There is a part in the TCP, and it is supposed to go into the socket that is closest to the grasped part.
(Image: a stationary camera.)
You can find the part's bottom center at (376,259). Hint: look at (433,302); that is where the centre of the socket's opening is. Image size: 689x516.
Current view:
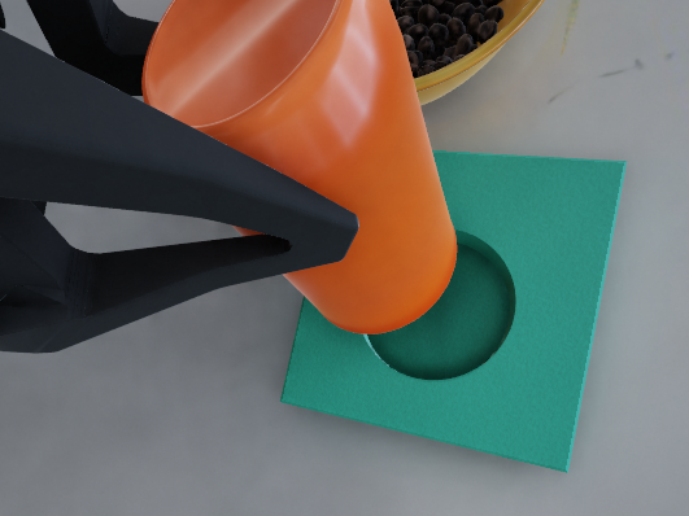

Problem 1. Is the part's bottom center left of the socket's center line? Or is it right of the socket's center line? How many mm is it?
19 mm left
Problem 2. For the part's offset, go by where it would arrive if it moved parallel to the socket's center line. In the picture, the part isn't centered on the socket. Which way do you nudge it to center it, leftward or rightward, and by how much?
Rightward, 19 mm
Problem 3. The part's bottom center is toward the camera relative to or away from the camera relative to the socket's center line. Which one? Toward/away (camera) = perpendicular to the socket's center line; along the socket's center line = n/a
away
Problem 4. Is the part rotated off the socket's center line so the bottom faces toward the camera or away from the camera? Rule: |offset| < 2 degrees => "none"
toward
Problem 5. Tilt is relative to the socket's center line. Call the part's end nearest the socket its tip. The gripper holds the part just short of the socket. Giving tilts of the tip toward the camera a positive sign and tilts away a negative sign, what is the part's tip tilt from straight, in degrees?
+8°
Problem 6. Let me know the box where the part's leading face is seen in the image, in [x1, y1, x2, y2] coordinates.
[308, 189, 457, 334]
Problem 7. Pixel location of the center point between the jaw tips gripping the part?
(343,143)
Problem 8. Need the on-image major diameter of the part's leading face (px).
159
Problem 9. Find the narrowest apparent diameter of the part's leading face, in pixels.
133
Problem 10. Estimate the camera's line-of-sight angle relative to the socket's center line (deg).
16
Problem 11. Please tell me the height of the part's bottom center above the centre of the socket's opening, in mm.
8
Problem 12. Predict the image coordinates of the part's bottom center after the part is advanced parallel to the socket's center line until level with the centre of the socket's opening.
(380,267)
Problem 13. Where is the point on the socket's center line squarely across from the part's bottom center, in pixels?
(433,297)
